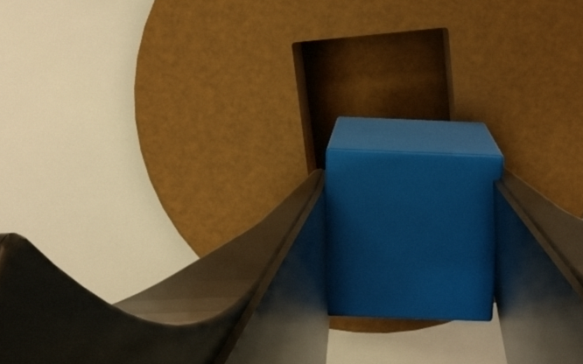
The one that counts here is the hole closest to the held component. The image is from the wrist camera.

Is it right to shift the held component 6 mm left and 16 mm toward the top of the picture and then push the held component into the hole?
Not yet. Twist the held component 8° counterclockwise, as seen from its tail end. Then make that move, and guide it straight in.
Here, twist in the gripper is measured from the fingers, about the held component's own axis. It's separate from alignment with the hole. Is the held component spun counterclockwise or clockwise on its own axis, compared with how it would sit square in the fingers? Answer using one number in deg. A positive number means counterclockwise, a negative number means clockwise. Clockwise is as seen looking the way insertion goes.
-5
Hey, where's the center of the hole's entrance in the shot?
[377, 112]
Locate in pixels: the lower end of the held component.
[407, 190]
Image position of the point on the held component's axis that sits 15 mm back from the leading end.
[409, 213]
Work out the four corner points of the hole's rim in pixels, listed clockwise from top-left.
[291, 42], [448, 27], [460, 178], [310, 193]
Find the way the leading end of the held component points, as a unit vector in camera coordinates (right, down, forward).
[-0.01, -0.21, 0.98]
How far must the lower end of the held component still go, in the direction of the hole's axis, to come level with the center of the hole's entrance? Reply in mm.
Can't tell exactly from nearly end-on: about 0 to 5 mm. A look from the side would settle it.
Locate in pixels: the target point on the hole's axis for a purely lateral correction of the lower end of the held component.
[377, 112]
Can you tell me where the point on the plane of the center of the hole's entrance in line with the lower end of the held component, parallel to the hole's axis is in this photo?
[407, 190]
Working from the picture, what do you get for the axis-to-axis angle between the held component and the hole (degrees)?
1
